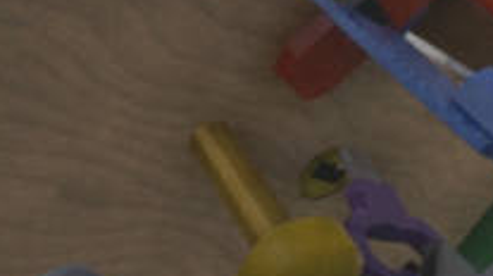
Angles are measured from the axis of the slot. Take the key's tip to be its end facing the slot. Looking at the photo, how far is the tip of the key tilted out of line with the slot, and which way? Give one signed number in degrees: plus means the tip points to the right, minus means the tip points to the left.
12°
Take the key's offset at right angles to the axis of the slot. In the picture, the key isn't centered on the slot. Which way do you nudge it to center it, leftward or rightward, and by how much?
Leftward, 9 mm
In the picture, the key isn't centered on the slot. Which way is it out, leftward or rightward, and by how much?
Rightward, 9 mm
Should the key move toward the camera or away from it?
away
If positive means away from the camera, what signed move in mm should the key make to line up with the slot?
+6 mm
